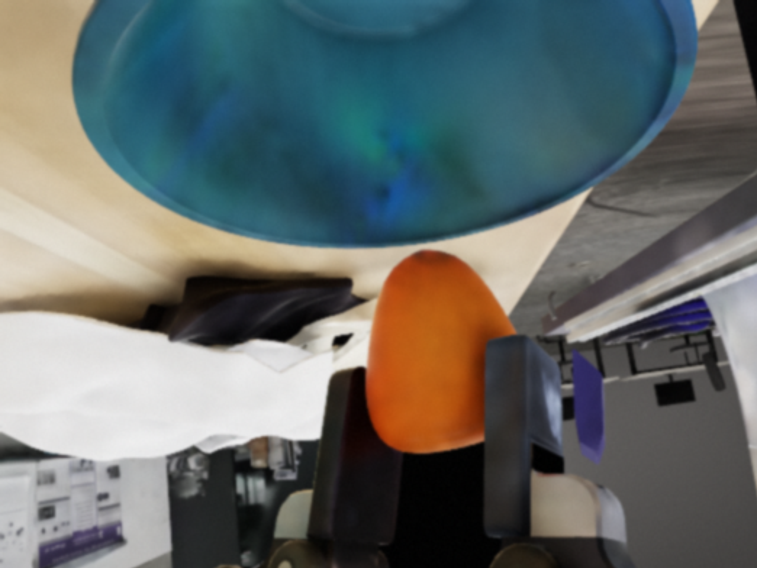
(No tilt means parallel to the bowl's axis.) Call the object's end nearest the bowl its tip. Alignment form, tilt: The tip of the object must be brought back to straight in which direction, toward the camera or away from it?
The tip must be brought back 4° away from the camera.
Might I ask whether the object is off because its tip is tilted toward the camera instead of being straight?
Yes
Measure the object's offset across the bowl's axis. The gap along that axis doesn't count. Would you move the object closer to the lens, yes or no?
Yes
